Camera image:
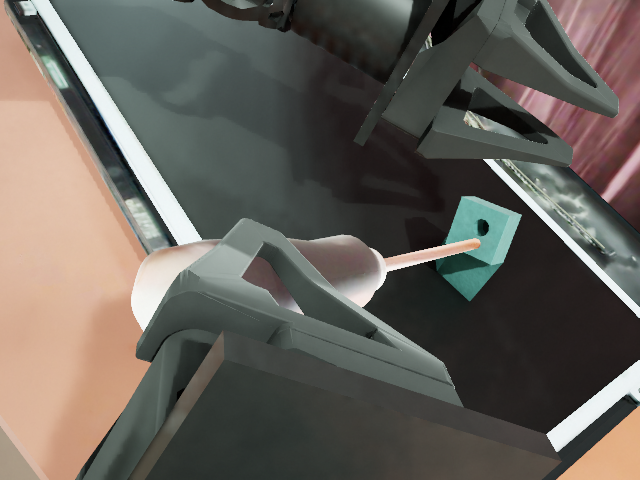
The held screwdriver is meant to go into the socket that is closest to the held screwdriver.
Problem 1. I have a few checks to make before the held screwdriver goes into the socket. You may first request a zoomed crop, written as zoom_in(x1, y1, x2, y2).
zoom_in(430, 190, 530, 290)
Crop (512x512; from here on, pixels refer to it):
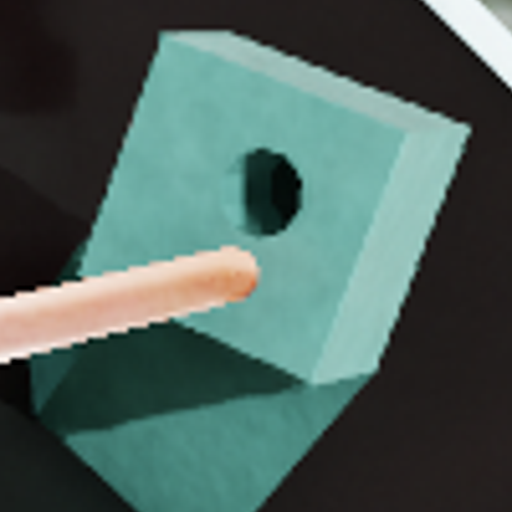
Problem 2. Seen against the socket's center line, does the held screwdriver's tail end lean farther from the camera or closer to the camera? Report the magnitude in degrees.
0.8° closer
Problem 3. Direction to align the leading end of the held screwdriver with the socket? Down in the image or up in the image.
up
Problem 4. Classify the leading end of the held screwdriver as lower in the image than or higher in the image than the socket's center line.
lower
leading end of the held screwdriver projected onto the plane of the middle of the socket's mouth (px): (251, 271)
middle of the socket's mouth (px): (260, 193)
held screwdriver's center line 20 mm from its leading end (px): (154, 287)
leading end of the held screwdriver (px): (232, 274)
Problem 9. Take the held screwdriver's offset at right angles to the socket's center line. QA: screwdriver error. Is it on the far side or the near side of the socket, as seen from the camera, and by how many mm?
Far side, 2 mm
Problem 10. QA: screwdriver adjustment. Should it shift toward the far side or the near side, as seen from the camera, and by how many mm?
Near side, 2 mm
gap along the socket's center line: 5 mm
